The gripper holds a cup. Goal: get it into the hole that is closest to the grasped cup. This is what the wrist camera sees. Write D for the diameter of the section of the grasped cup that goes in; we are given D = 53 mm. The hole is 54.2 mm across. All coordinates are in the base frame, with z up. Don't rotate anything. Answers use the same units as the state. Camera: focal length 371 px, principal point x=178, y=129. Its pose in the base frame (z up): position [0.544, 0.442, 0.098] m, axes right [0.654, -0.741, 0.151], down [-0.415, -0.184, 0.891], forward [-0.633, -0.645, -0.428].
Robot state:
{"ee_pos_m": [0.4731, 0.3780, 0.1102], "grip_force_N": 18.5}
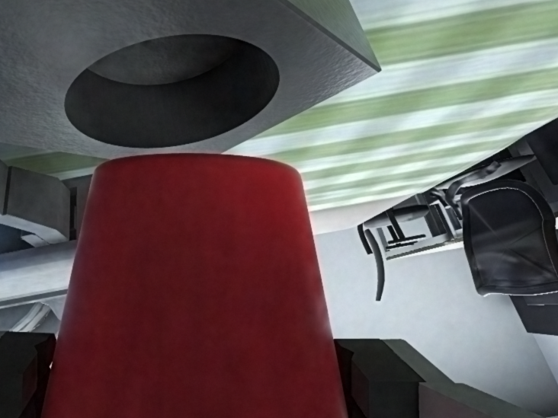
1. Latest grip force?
18.5 N
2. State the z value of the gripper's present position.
0.1102
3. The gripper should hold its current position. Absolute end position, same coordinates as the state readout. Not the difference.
[0.4731, 0.3780, 0.1102]
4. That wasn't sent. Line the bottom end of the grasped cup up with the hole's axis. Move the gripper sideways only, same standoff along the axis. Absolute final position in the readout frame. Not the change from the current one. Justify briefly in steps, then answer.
Now at [0.4731, 0.3780, 0.1102]
Move by [-0.0016, 0.0018, 0.0000]
x: 0.4731 - 0.0016 = 0.4715
y: 0.3780 + 0.0018 = 0.3798
z: 0.1102 + 0.0000 = 0.1102
Answer: [0.4715, 0.3798, 0.1102]
